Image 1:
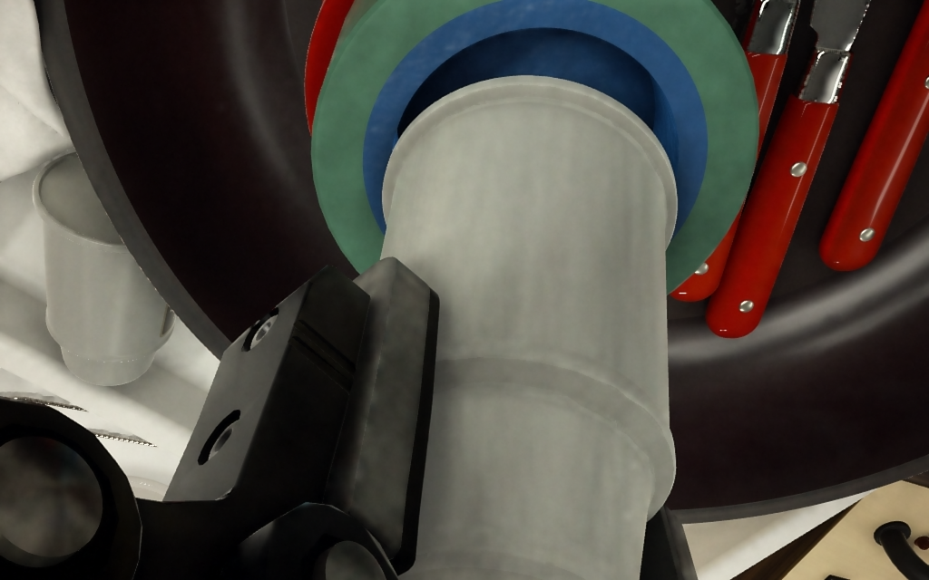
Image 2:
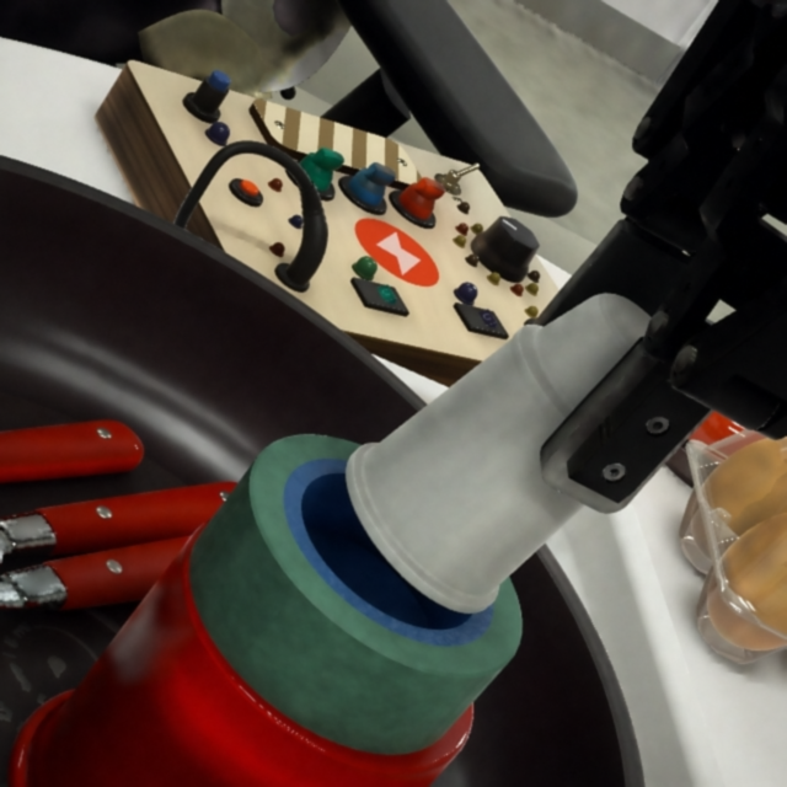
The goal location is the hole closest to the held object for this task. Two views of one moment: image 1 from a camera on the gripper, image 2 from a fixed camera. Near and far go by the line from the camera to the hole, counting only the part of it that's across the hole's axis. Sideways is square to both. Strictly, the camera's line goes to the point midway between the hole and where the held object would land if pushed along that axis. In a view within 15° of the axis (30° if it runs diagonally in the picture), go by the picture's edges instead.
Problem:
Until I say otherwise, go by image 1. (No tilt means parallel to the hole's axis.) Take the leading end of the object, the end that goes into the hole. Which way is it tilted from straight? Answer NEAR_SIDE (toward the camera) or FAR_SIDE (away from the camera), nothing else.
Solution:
NEAR_SIDE
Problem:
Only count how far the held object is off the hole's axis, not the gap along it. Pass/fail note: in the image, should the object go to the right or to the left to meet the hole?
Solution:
To the right
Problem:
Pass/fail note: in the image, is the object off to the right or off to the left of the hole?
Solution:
Off to the left
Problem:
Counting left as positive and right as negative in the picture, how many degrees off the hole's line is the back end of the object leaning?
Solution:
9°
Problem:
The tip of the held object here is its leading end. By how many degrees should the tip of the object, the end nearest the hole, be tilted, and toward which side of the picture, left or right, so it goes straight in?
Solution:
9° to the left
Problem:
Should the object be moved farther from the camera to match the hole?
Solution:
No
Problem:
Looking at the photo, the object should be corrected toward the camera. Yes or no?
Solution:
Yes
